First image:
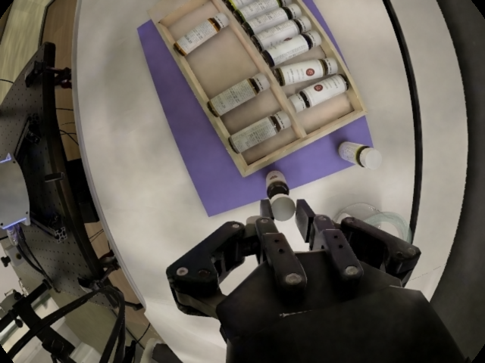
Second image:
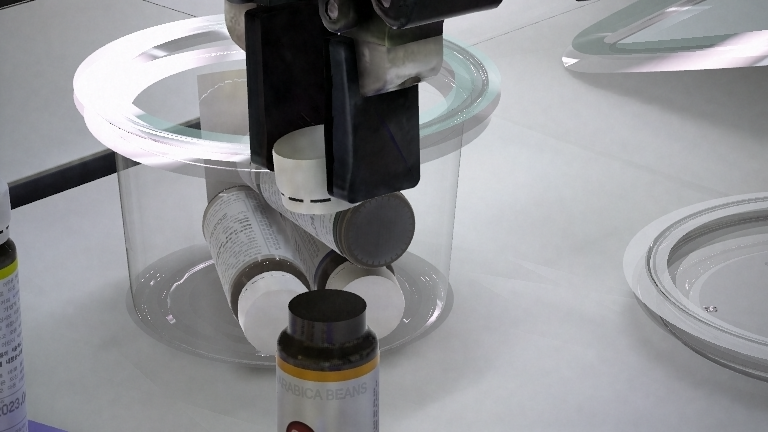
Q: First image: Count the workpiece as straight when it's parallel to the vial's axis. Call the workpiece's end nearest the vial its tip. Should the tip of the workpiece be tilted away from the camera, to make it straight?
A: No

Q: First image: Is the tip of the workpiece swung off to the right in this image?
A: No.

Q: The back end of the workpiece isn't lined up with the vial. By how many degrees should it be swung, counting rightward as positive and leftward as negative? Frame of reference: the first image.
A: -6°
